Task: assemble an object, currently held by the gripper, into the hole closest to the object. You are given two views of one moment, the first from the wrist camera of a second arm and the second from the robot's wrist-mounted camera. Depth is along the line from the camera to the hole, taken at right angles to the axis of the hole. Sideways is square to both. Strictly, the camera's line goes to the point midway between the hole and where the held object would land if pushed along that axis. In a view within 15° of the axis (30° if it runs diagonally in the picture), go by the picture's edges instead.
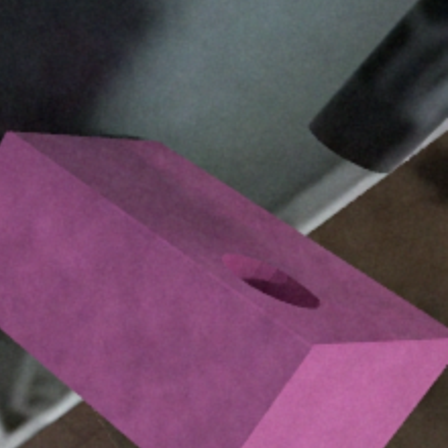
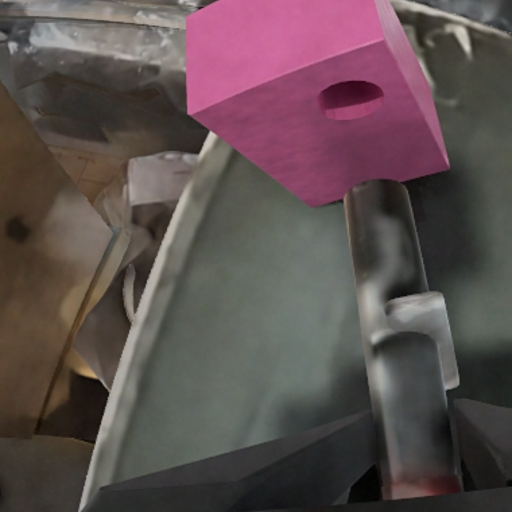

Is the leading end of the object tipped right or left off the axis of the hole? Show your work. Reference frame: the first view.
Leading end at (349, 147)
20 mm back along its center line: (428, 62)
If it were straight, that would be at (413, 52)
The difference has a component of 18.5 px right
At about 6.42 px/mm, that's 18.5 / 6.42 = 2.9 mm
Its rear end leans asin(2.9 / 20) = 8° that way, so its leading end points left
=> left

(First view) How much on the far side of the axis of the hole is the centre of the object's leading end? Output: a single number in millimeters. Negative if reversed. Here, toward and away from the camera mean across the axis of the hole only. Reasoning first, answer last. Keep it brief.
The first view: leading end at (349, 147), hole at (271, 280)
The second view: leading end at (375, 196), hole at (349, 101)
Let g be the gap along the axis, d the offset away from the first view's camera, and s the offset to the right in the first view
s ≈ -1.6 mm
In the first view it looks 28.1 mm out along the axis: 0.96 g + 0.29 d = 28.1
In the second view it looks 2.1 mm across the axis (right is positive): -0.76 d - 0.65 s = 2.1
Solving: g = 29.7 mm, d = -1.4 mm
=> -1.4

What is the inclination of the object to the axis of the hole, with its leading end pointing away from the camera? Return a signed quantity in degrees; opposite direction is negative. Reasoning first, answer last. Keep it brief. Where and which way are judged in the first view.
If it were straight, the object would be seen about 78° from end-on
It's seen about 72° from end-on
Its rear end leans 78 - 72 = 6° towards the camera, so its leading end points away from the camera
=> 6

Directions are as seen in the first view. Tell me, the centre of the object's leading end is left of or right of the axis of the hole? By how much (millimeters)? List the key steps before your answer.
Leading end at (349, 147), hole at (271, 280)
Gap along the axis ≈ 29.8 mm
Pushed straight in, it lands at (261, 278)
Its miss has a component of 9.0 px left
Scale that way ≈ 5.79 px/mm
Offset = 9.0 / 5.79 = 1.6 mm
=> left, 1.6 mm
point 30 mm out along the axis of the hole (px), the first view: (359, 149)
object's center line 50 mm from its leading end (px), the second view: (407, 390)
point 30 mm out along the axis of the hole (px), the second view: (367, 198)
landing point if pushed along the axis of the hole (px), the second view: (357, 100)
